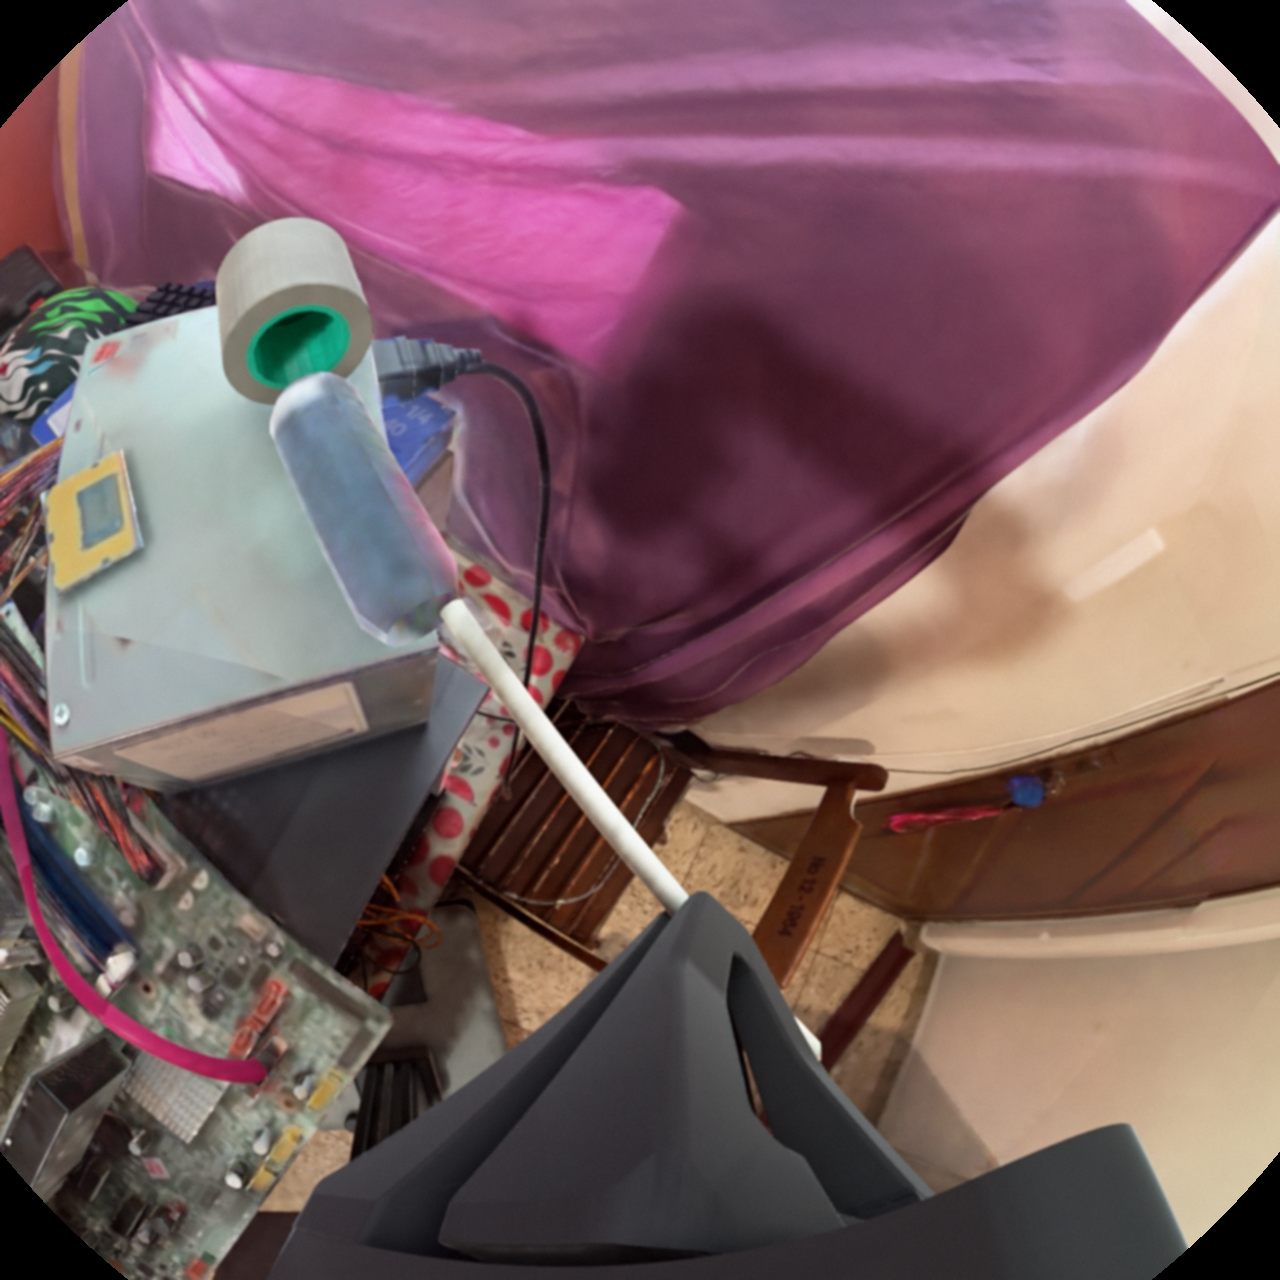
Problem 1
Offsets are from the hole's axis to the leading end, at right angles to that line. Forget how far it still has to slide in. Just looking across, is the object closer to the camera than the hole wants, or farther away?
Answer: farther away
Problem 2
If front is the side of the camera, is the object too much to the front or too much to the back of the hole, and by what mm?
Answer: Too much to the back, 4.9 mm.
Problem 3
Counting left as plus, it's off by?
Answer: 0.9 mm
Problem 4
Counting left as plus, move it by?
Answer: -0.9 mm
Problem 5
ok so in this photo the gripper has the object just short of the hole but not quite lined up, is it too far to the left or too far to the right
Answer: too far to the left
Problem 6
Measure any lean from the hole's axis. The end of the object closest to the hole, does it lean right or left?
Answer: It leans left.
